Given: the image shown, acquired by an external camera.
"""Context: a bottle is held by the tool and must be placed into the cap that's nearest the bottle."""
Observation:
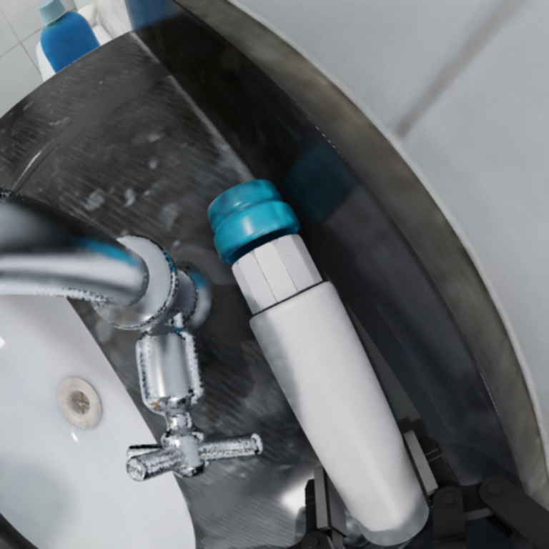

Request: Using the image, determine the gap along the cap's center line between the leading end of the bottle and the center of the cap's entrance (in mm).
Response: 3.9 mm
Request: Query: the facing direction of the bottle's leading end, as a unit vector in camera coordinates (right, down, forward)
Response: [-0.44, -0.89, 0.11]
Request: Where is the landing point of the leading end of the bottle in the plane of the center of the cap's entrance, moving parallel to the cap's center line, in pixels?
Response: (262, 244)
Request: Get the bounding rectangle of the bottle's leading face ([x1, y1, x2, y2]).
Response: [231, 234, 298, 269]
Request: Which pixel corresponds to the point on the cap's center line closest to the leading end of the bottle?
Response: (265, 253)
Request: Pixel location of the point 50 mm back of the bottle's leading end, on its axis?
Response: (315, 354)
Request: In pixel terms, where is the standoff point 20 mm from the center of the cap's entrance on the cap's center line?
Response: (281, 285)
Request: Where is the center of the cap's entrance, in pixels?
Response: (262, 245)
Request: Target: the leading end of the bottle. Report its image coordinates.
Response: (265, 252)
